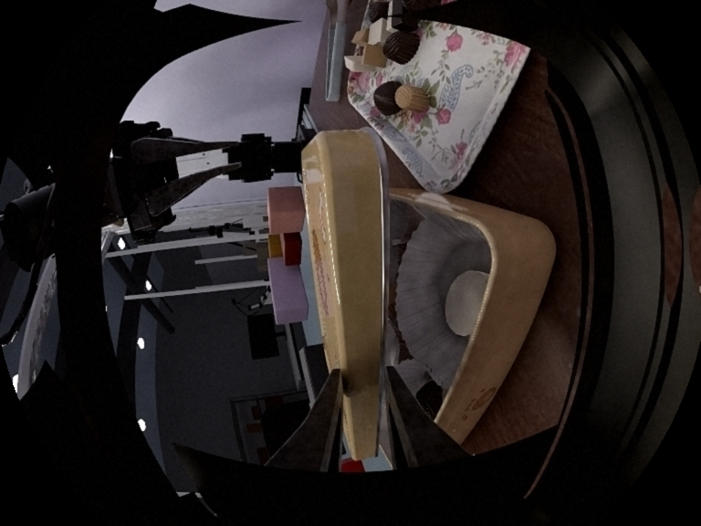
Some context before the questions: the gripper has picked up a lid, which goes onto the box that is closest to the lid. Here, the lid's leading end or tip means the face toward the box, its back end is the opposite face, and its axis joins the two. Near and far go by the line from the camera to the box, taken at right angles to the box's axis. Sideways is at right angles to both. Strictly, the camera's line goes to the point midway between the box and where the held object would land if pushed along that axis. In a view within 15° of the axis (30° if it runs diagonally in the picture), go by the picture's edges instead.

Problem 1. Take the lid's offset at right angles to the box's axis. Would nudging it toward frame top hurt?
Yes
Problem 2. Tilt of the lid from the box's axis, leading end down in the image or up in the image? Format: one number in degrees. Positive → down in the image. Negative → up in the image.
1
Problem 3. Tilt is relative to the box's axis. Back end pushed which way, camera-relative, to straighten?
Toward the camera.
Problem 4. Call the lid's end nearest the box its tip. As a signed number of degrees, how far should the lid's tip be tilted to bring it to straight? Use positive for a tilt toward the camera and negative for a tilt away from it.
-9°
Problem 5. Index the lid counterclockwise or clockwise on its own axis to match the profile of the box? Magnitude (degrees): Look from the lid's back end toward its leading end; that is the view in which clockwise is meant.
0°
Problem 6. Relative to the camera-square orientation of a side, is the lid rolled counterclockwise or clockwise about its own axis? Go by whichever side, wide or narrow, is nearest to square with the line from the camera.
Clockwise
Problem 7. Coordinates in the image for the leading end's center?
(351, 311)
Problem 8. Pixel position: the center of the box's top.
(383, 354)
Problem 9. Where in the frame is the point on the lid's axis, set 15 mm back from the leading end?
(326, 315)
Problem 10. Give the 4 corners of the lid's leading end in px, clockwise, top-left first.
(324, 146), (388, 119), (378, 462), (341, 355)
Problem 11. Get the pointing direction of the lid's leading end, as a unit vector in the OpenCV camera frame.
[0.97, -0.14, 0.19]
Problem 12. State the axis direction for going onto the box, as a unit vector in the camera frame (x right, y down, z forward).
[0.94, -0.10, 0.34]
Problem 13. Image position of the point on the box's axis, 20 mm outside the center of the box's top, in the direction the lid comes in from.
(353, 362)
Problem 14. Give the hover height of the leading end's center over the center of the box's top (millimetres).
15 mm
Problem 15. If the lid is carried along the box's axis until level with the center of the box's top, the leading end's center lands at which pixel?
(373, 307)
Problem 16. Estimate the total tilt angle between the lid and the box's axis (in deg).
9°
